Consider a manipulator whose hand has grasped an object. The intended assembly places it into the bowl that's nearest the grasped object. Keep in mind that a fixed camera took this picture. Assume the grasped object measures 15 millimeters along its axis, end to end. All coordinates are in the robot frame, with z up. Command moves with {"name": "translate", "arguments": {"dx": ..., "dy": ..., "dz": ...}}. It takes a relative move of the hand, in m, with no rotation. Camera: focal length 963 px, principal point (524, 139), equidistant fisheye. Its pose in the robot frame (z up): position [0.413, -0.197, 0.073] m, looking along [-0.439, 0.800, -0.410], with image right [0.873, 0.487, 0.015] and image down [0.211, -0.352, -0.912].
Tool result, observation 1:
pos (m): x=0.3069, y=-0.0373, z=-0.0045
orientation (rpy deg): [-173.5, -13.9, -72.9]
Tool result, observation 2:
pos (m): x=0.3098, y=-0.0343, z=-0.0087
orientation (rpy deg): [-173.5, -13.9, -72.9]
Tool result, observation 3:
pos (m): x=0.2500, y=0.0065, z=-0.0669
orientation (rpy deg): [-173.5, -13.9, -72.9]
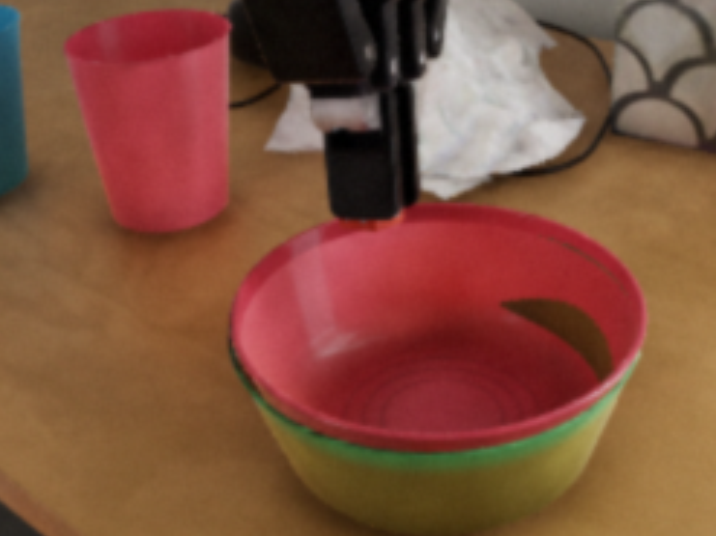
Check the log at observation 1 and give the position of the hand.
x=0.3069, y=-0.0373, z=-0.0045

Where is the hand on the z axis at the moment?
-0.0669
